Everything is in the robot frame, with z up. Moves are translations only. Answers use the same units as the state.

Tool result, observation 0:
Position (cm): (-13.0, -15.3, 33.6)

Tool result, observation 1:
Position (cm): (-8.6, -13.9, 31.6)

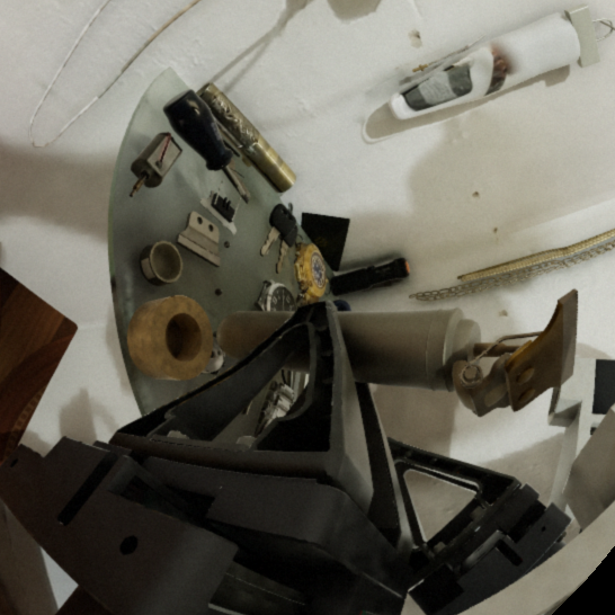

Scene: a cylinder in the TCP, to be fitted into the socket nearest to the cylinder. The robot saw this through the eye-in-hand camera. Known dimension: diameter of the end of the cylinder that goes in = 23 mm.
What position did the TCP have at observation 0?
(-13.0, -15.3, 33.6)

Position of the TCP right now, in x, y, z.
(-8.6, -13.9, 31.6)

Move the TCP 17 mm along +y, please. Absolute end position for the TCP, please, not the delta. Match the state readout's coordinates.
(-8.6, -12.2, 31.6)

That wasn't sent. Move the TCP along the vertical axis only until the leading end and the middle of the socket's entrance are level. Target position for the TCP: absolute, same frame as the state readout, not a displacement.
(-8.6, -13.9, 29.8)
